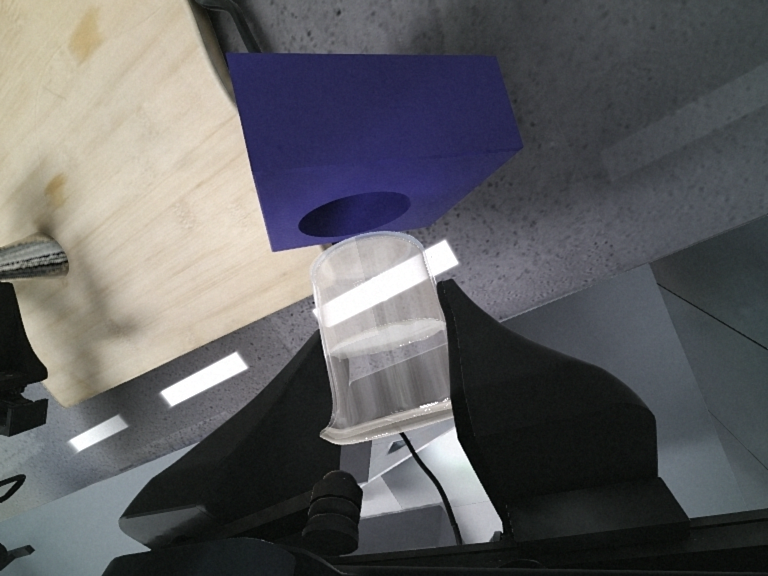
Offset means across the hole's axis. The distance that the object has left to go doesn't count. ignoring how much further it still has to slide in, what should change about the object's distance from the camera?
make it farther
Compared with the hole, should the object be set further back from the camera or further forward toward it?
Further back
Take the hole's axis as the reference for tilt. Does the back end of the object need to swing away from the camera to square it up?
Yes
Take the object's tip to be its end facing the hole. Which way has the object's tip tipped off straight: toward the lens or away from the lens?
Away from the lens, by 14°.
